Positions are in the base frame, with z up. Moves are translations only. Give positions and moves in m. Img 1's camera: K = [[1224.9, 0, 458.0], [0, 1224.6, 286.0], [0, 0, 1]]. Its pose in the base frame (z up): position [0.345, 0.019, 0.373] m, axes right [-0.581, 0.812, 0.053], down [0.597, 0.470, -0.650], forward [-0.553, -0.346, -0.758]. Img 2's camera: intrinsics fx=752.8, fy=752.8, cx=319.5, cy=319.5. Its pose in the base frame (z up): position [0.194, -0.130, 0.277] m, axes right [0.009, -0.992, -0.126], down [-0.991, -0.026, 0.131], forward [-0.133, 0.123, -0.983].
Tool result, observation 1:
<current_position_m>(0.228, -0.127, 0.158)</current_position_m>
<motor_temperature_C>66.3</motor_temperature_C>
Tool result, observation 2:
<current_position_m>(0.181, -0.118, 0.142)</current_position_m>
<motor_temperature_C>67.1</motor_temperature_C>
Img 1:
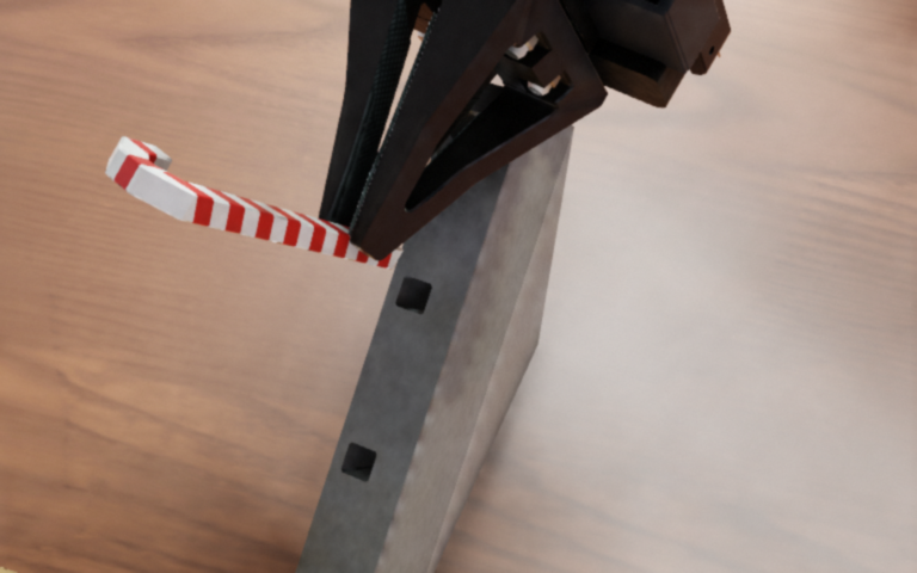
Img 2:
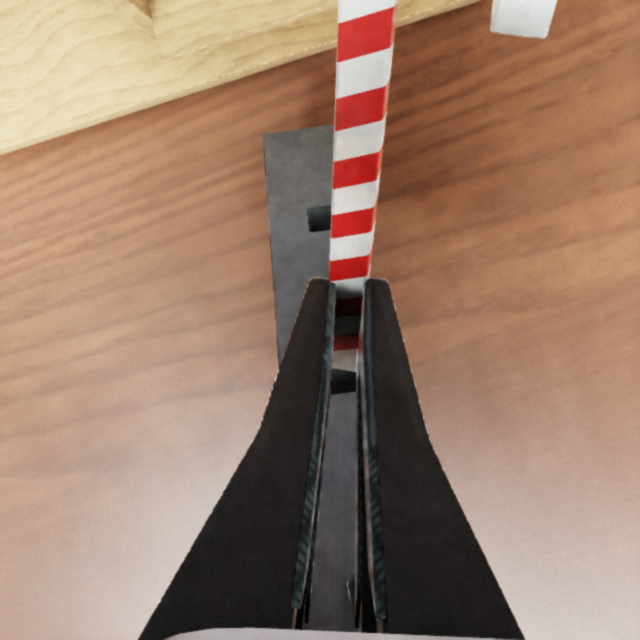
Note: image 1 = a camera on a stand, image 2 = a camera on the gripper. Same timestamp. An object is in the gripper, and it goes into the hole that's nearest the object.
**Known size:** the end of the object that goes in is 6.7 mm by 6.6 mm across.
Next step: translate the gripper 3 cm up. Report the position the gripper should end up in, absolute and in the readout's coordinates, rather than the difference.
(0.181, -0.118, 0.172)
